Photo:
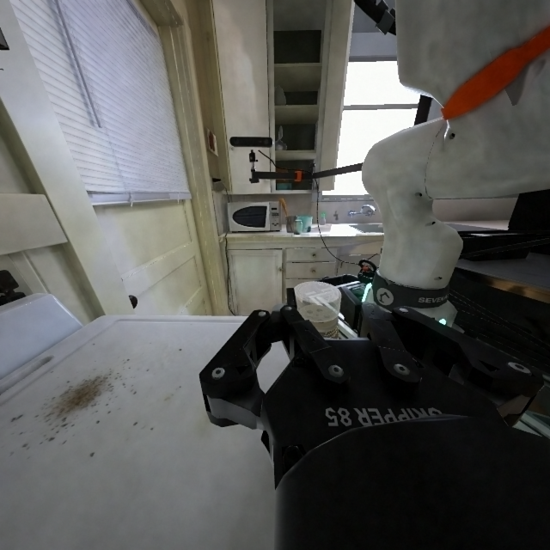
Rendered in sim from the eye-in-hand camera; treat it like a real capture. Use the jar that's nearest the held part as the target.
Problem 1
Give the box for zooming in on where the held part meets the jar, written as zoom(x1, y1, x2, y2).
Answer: zoom(260, 260, 360, 360)
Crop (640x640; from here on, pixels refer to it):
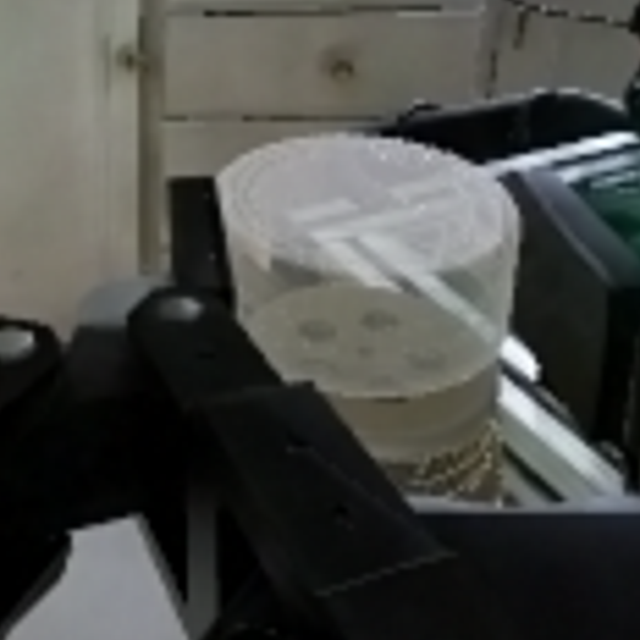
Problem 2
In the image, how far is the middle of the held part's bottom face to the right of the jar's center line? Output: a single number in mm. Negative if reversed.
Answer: -2.3
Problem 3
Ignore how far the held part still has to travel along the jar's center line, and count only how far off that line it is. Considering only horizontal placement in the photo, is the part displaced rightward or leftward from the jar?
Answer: It's displaced leftward.
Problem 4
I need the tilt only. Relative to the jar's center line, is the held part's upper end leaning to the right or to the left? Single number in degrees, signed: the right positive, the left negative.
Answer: 0
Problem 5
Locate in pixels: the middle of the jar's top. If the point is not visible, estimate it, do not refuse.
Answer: (365,352)
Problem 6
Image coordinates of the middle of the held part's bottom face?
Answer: (353,303)
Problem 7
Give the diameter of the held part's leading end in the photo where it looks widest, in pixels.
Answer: 303
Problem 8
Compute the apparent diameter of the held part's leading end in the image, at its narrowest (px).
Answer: 165
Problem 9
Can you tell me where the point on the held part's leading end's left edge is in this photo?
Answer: (208,287)
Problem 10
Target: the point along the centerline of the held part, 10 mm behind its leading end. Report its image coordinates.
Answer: (357,246)
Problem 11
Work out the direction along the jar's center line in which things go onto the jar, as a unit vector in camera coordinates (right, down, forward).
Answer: [0.03, 0.92, 0.39]
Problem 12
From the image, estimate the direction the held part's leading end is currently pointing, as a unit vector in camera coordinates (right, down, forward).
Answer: [0.04, 0.92, 0.39]
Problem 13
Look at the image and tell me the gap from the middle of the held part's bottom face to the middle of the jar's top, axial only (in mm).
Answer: 8.6
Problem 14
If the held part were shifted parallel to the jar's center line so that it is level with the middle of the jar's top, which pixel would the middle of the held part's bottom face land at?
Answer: (350,350)
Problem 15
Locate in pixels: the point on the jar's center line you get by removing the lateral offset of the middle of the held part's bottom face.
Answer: (369,304)
